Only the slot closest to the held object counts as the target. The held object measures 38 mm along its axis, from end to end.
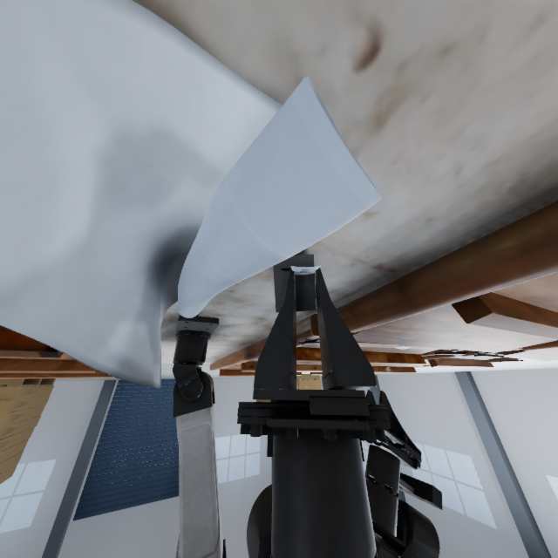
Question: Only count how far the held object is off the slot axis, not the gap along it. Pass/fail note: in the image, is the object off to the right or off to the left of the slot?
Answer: Off to the right
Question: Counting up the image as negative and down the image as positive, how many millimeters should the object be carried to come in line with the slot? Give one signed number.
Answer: -3.9 mm
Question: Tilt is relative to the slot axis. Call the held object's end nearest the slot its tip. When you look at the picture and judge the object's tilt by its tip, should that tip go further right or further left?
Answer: The tip should go further left.
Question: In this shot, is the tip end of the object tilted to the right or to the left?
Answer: It's tilted to the right.
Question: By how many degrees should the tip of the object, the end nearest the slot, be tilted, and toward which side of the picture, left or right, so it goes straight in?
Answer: 3° to the left
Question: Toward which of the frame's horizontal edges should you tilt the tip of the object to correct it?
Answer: Toward the top edge
